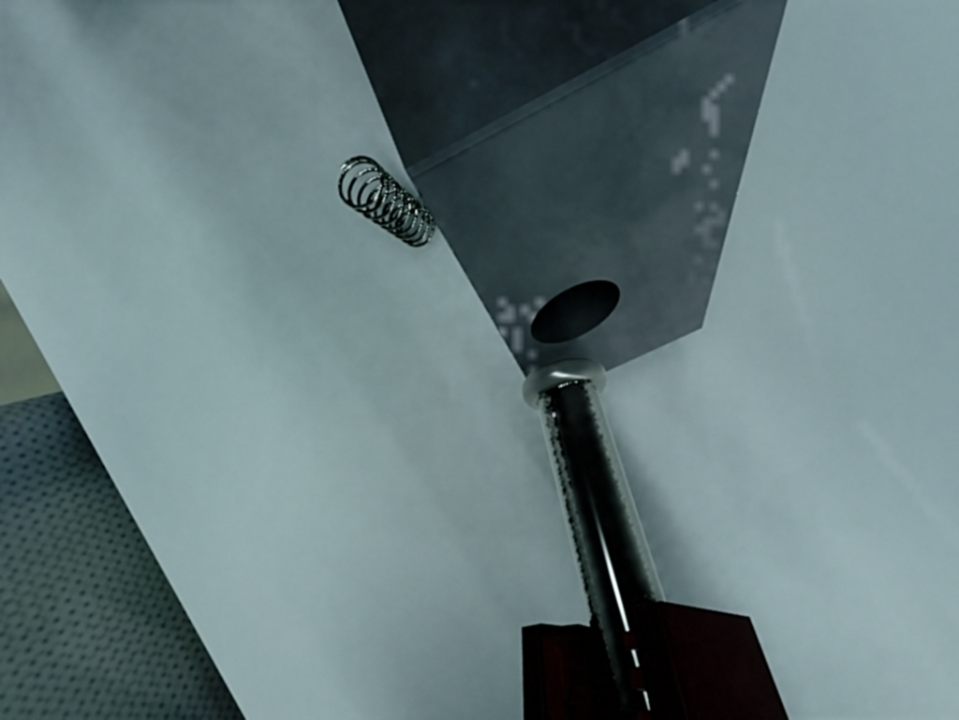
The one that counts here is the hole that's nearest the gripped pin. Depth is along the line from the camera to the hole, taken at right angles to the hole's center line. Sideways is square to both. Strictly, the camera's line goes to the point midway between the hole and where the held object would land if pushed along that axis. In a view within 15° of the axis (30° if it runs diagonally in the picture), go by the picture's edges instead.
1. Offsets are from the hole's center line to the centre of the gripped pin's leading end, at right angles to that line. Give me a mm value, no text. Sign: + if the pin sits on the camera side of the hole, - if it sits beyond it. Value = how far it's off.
-7.3

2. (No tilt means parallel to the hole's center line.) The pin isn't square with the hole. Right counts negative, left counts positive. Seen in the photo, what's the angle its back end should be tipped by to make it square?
-9.3°

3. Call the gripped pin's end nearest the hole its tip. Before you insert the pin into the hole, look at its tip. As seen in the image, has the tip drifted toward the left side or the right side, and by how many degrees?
The right side, 9.3 degrees

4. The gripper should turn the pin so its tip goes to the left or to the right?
So the tip goes to the left.

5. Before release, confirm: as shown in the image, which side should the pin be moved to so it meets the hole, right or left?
Right

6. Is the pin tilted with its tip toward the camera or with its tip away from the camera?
It's tilted 4.1° with its tip away from the camera.

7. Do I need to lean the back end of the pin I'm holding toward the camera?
No.
